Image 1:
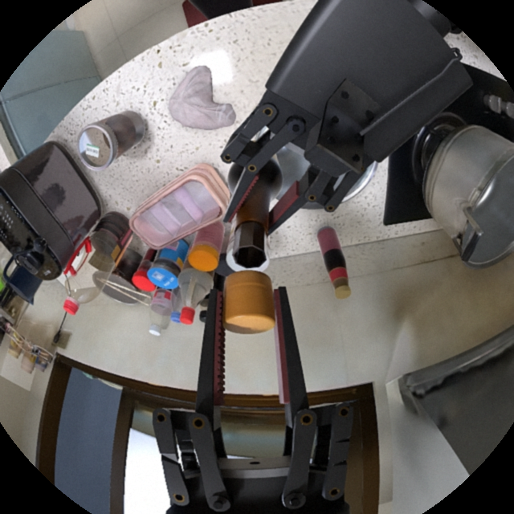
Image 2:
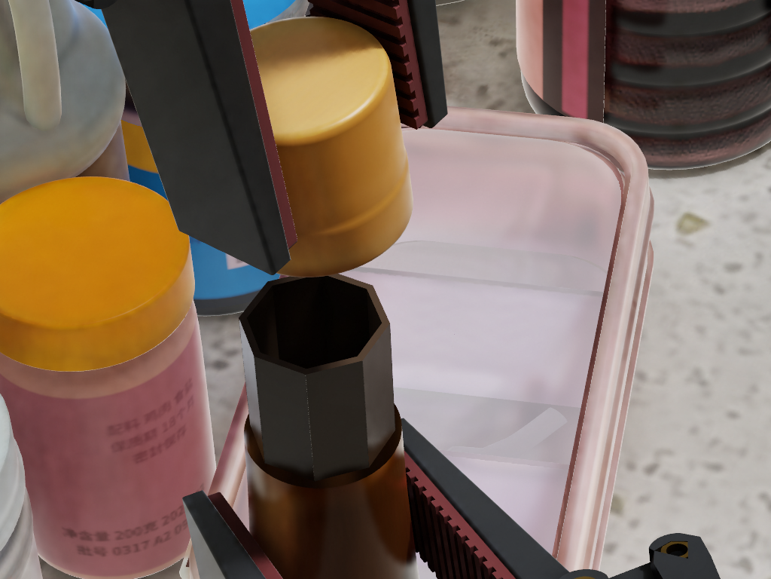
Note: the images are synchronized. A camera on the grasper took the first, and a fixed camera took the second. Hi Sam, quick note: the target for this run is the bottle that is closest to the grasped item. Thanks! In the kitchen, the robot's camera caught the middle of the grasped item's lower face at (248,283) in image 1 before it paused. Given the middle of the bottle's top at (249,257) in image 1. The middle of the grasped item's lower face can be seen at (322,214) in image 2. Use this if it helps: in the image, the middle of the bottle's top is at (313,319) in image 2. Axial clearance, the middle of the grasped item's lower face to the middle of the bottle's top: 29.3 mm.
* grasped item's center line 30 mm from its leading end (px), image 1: (249,323)
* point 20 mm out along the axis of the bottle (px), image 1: (248,277)
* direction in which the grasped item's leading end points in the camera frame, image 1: [-0.05, -0.77, 0.63]
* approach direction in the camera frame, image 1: [0.03, -0.73, 0.69]
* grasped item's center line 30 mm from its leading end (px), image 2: (294,85)
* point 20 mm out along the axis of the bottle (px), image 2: (307,240)
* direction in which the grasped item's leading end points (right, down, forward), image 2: [0.14, 0.71, 0.68]
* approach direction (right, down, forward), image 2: [0.04, 0.73, 0.68]
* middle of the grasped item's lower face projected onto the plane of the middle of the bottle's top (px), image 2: (331,332)
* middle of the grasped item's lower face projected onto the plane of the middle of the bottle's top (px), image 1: (250,253)
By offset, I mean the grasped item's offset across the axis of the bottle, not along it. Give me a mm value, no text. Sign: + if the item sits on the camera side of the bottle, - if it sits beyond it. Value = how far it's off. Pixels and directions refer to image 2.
4
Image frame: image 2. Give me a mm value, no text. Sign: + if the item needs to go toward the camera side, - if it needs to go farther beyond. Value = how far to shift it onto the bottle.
-4
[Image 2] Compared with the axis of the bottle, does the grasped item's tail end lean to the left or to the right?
left
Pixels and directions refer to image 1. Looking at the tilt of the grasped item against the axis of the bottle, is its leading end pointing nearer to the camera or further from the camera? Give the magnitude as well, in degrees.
nearer, 4°
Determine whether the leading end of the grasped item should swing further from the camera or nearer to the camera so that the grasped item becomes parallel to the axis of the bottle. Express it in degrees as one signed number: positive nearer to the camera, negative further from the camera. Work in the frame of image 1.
-4
